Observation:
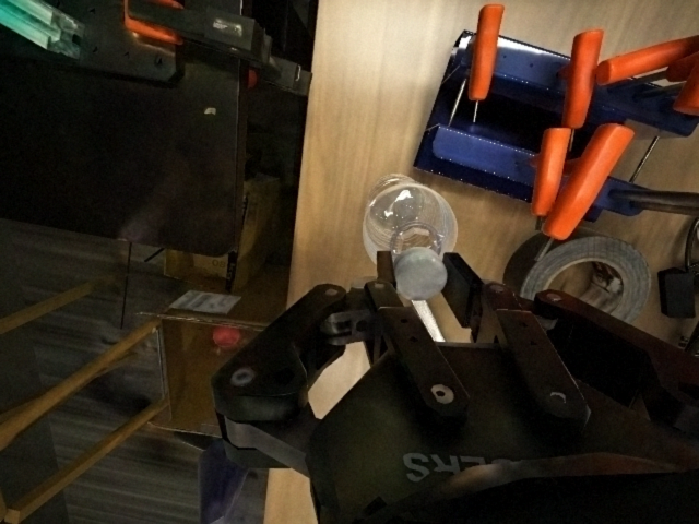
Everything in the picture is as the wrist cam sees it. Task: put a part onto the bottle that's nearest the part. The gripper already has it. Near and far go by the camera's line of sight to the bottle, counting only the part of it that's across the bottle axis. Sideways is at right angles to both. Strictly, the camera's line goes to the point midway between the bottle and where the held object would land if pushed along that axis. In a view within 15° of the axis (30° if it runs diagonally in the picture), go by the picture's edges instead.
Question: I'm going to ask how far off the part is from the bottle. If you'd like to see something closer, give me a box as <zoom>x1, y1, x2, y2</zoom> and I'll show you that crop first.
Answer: <zoom>360, 210, 470, 320</zoom>
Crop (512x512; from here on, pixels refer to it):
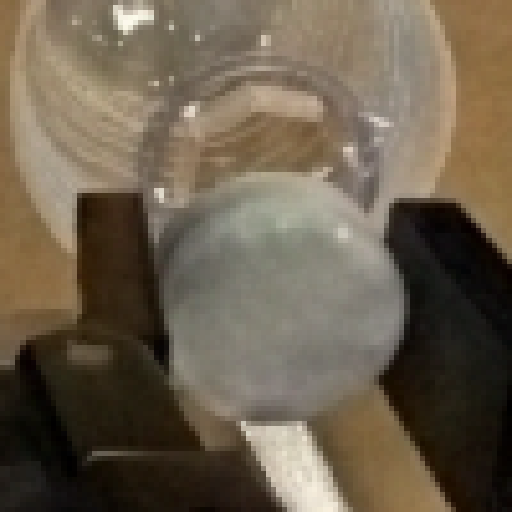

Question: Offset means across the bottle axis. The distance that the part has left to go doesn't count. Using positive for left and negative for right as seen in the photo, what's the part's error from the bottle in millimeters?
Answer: +4.0 mm

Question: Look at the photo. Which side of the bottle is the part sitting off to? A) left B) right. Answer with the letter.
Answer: A

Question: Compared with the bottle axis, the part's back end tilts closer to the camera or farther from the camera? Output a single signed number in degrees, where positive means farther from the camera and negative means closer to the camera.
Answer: 11

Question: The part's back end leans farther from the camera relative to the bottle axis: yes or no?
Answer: Yes

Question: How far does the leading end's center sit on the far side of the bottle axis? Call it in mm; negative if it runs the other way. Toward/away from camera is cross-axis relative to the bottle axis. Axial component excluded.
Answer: 5.8

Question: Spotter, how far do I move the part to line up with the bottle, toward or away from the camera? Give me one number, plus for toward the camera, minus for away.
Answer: +5.8 mm
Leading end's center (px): (263, 278)
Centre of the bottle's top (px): (268, 187)
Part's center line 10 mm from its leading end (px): (279, 327)
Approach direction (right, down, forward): [0.08, -0.33, 0.94]
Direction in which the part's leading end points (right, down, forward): [0.02, -0.50, 0.87]
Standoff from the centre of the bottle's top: 12.2 mm
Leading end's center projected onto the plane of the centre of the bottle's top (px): (251, 242)
